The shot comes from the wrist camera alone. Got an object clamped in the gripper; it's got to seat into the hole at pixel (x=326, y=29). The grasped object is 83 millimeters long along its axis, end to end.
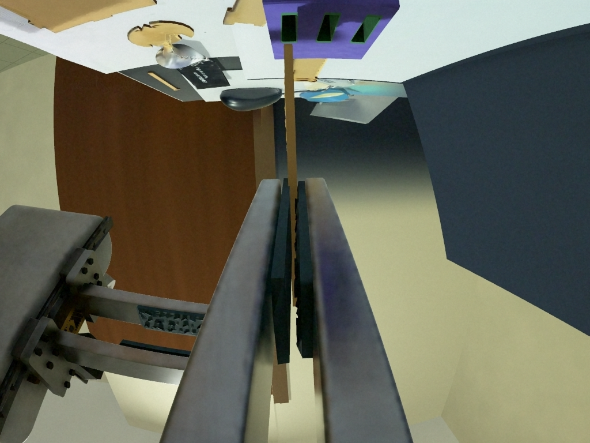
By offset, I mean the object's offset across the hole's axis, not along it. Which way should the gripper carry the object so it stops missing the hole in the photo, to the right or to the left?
It should carry it to the right.

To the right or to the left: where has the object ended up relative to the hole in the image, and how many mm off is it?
To the left, 12.8 mm

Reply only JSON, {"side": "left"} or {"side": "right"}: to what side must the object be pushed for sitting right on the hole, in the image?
{"side": "right"}

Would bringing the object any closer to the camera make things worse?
Yes

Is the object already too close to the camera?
Yes

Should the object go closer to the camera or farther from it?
Farther
